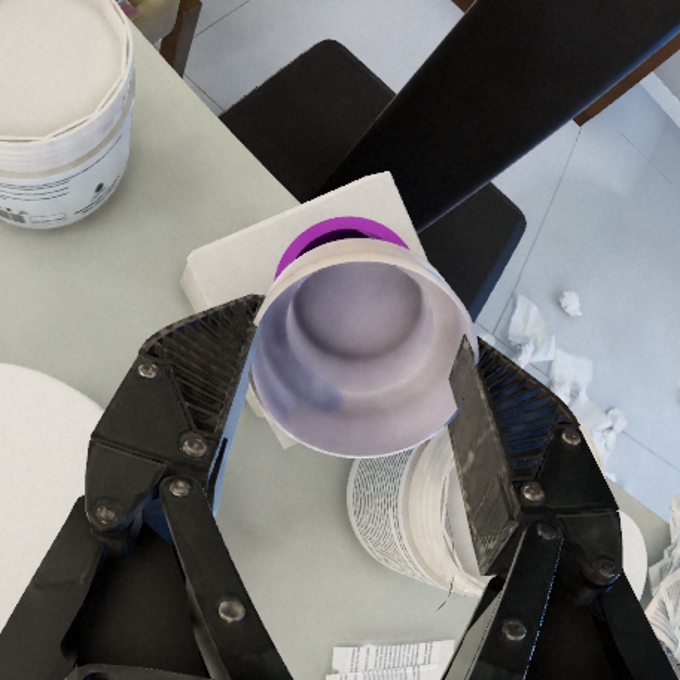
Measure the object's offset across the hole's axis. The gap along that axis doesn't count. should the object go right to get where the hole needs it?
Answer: no
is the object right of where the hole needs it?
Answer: yes
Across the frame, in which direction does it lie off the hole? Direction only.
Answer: right
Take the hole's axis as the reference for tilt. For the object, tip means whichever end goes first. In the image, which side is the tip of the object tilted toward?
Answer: Right
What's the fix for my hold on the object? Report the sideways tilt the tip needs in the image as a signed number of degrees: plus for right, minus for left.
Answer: -12°
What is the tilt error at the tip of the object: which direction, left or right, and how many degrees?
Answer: Right, 12°
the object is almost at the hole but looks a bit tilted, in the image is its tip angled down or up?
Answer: its tip is angled up.
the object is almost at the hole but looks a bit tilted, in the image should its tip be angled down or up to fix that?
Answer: its tip should be angled down.
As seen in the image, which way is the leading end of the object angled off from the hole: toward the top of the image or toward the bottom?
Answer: top
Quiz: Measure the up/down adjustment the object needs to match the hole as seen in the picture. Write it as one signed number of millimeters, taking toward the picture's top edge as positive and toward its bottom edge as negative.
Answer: +3 mm
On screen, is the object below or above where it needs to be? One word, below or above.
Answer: below
